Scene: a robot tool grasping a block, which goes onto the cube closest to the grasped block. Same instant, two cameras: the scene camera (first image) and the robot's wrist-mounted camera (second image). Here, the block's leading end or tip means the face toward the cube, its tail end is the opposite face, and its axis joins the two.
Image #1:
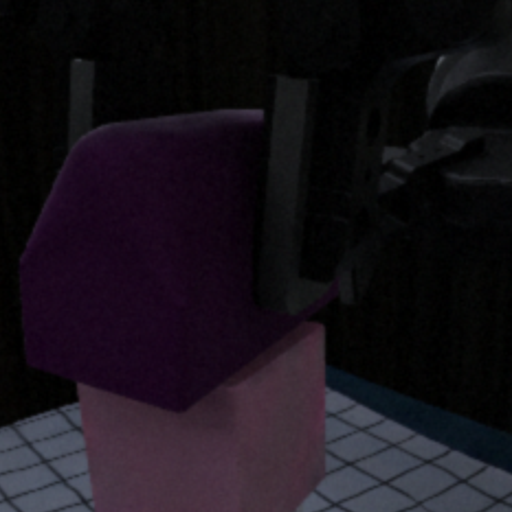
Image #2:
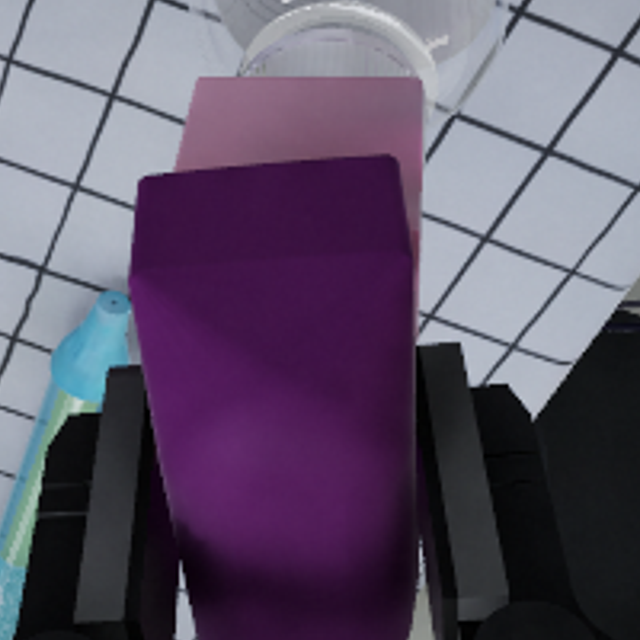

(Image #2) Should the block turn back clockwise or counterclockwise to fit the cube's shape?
clockwise
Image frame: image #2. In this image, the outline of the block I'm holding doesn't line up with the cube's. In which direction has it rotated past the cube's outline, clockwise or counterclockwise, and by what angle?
Counterclockwise, 2°.
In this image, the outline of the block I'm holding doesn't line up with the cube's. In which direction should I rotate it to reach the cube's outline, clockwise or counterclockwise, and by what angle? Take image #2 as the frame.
Clockwise, 2°.
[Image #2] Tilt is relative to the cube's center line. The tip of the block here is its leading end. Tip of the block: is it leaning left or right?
Left.
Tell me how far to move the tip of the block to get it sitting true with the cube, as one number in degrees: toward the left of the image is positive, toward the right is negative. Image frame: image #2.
-6°
